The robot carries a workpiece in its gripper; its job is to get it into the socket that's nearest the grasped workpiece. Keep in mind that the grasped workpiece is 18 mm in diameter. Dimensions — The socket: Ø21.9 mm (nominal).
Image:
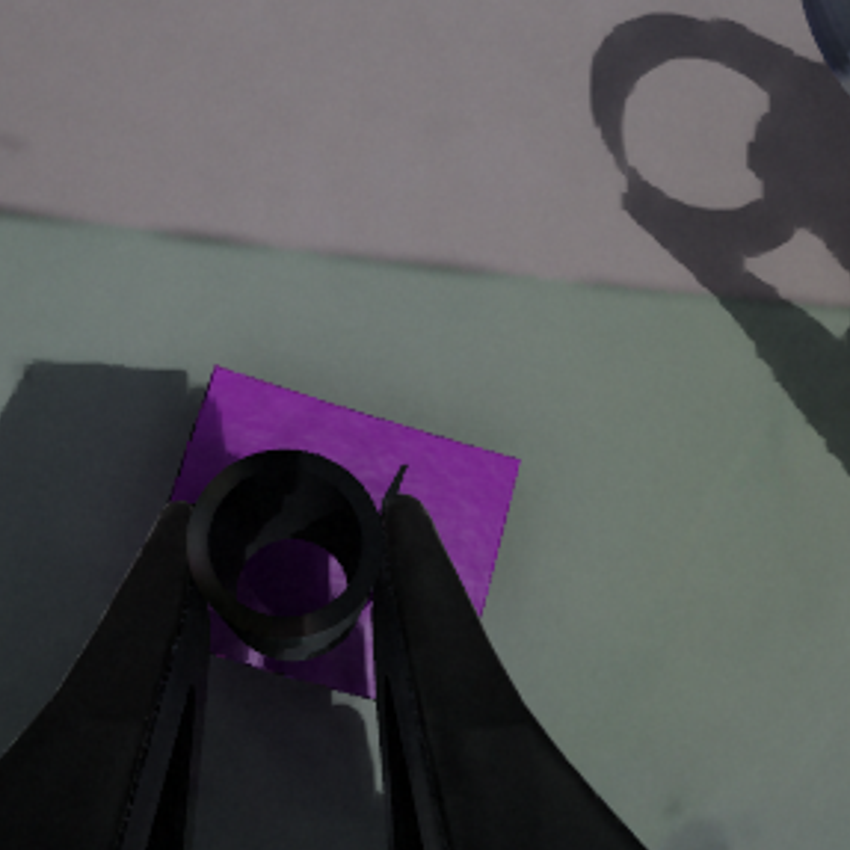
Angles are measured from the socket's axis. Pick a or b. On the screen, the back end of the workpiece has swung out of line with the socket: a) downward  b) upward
b
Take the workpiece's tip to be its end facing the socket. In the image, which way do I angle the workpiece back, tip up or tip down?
Tip up
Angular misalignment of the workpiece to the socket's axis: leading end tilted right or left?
right
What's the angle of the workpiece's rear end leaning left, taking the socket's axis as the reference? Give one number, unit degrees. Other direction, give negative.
6
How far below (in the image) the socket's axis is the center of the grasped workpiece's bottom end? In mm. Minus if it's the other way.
6.1
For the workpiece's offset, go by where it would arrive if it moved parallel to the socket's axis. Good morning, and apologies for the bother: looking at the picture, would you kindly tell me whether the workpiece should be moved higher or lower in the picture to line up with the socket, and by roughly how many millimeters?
Higher, by 6.1 mm
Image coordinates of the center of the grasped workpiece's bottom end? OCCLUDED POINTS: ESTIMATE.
[292, 592]
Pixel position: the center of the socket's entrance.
[316, 552]
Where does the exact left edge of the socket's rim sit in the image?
[241, 550]
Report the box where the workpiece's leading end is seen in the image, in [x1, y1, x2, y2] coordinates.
[221, 524, 363, 660]
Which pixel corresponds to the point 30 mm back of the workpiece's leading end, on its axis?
[286, 551]
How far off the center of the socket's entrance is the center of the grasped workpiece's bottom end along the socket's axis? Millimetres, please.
Hard to tell when looking along the axis: roughly 13 to 28 mm. A side view would settle it.
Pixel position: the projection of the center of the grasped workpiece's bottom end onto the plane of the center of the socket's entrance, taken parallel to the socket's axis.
[281, 592]
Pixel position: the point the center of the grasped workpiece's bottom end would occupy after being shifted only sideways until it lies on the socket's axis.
[332, 546]
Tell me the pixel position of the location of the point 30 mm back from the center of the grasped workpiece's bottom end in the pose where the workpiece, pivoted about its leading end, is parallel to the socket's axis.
[320, 590]
